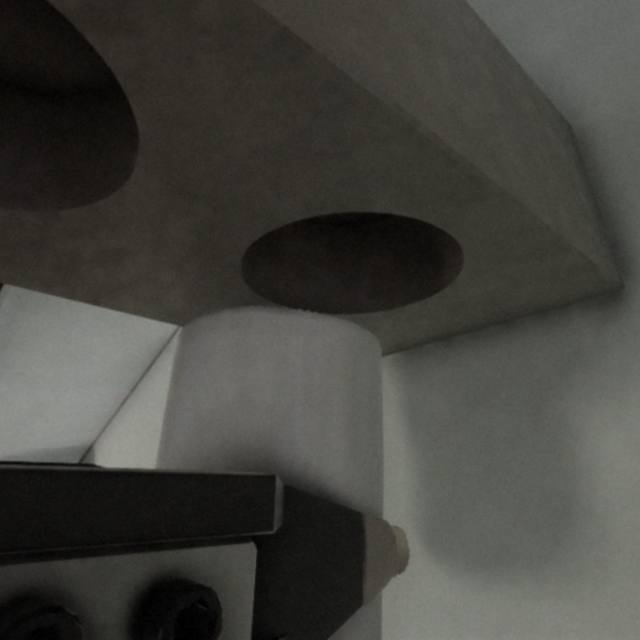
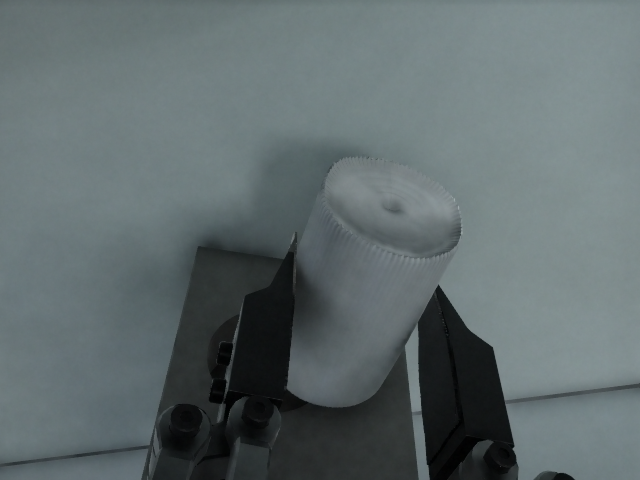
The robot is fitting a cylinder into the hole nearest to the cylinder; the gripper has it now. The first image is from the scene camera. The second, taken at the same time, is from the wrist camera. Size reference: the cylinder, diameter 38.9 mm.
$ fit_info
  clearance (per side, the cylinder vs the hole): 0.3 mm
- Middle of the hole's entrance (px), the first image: (350, 274)
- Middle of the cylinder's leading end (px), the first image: (281, 336)
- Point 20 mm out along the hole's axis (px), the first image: (356, 385)
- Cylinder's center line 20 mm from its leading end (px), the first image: (273, 445)
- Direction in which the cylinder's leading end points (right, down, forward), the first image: [0.06, -0.92, 0.38]
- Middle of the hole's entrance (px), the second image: (269, 357)
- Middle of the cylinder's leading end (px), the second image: (325, 355)
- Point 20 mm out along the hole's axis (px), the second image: (278, 316)
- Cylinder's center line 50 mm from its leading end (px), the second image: (377, 240)
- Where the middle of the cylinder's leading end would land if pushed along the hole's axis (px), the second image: (320, 370)
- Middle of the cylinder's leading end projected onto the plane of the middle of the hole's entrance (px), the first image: (282, 298)
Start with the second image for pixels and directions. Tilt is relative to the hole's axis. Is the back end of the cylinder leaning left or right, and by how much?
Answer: Right, 4°
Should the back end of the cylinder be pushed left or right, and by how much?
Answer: Left, 4°
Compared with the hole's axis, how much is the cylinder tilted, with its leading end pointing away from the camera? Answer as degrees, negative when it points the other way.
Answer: 0
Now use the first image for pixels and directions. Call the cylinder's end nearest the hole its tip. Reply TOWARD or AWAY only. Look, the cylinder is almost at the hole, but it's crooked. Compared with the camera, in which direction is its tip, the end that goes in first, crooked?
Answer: TOWARD
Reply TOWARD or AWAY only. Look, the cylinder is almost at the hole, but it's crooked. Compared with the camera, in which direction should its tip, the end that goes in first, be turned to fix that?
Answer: AWAY
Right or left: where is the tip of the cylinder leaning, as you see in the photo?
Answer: right
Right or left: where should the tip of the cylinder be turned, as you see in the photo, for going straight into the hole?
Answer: left
